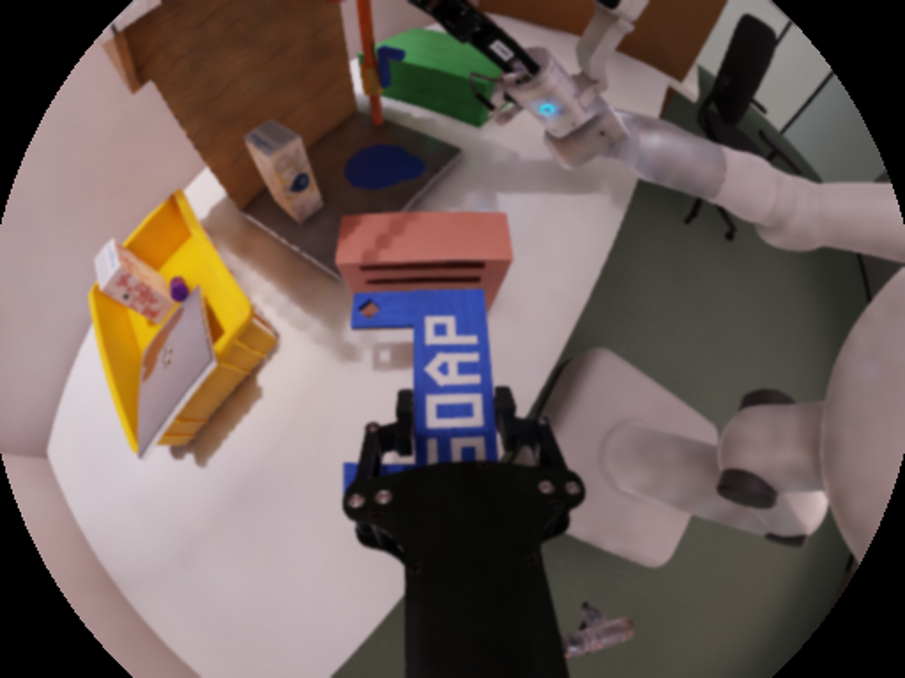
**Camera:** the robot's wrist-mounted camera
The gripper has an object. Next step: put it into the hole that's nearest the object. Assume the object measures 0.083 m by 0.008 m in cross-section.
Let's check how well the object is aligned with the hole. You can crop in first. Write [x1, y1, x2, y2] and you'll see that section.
[210, 200, 500, 490]
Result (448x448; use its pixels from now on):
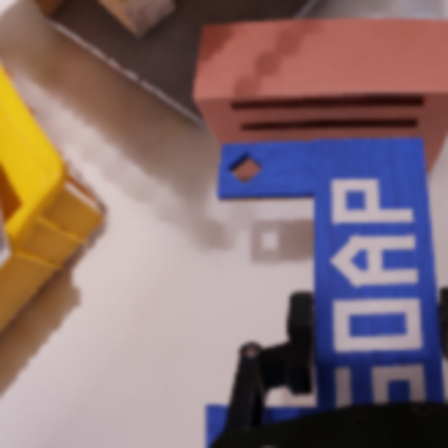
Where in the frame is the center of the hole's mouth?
(327, 102)
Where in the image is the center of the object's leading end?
(321, 143)
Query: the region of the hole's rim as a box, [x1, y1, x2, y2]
[229, 96, 426, 110]
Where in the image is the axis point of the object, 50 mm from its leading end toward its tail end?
(321, 259)
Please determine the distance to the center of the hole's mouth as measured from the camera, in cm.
21.5 cm
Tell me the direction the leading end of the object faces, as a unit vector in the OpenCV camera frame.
[-0.04, -0.92, 0.39]
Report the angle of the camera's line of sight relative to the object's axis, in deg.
59 deg
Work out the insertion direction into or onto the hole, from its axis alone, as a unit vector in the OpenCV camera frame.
[-0.05, -0.96, 0.28]
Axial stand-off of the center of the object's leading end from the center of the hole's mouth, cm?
2.01 cm
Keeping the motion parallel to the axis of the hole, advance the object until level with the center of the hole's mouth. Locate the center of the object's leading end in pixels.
(321, 101)
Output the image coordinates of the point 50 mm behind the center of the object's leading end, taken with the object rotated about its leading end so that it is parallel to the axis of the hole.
(323, 263)
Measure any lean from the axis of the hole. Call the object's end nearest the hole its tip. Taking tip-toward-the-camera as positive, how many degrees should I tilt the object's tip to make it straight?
7 degrees
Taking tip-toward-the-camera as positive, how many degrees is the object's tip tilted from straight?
-7 degrees
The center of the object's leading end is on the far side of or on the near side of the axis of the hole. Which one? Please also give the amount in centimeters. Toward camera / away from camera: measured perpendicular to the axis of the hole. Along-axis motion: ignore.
Can't tell exactly from this view: somewhere between 0.40 cm to the near side and 0.70 cm to the far side. A closer look or another angle would help.
